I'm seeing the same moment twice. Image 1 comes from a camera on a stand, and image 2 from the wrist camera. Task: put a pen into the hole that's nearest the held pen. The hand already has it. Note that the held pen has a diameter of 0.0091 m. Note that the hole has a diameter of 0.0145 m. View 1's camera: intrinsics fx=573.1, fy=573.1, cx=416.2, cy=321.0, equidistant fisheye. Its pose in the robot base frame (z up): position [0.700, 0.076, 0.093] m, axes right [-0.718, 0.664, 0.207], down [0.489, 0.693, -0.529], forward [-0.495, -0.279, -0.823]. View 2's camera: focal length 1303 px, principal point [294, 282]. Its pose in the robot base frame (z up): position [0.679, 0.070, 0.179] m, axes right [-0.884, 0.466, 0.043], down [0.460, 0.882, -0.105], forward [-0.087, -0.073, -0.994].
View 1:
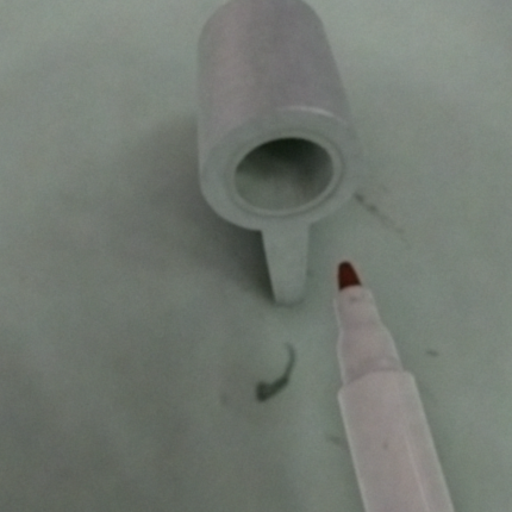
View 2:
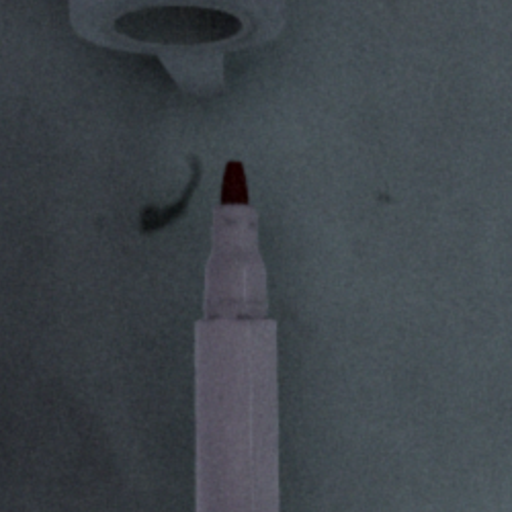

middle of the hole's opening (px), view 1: [284, 176]
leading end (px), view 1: [344, 264]
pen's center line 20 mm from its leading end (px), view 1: [379, 401]
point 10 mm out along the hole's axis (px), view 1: [294, 227]
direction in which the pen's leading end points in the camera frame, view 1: [-0.27, -0.84, 0.47]
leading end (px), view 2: [234, 161]
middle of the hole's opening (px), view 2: [178, 26]
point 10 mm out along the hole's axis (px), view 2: [179, 113]
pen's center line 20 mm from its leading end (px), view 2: [236, 336]
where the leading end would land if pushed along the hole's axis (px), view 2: [231, 32]
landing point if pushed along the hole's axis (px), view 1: [323, 184]

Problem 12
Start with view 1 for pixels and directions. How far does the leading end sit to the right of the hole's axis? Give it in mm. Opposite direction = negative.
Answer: 5

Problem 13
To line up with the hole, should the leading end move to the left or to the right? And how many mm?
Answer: left, 5 mm

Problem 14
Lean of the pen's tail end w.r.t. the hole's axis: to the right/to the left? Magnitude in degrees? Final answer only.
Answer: left, 1 degree

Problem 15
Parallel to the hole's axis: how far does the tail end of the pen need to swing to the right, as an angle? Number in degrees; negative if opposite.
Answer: 1

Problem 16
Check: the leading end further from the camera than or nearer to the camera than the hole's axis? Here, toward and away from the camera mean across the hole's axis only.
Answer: further

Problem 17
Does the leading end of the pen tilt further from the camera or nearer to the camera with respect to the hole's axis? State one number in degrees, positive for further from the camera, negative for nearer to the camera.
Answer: 0

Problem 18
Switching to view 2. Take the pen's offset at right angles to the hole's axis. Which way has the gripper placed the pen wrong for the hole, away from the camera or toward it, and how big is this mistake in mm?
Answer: Away from the camera, 2 mm.

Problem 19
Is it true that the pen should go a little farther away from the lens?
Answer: No

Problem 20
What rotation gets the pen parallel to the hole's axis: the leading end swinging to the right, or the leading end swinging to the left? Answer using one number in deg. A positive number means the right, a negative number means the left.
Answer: 0
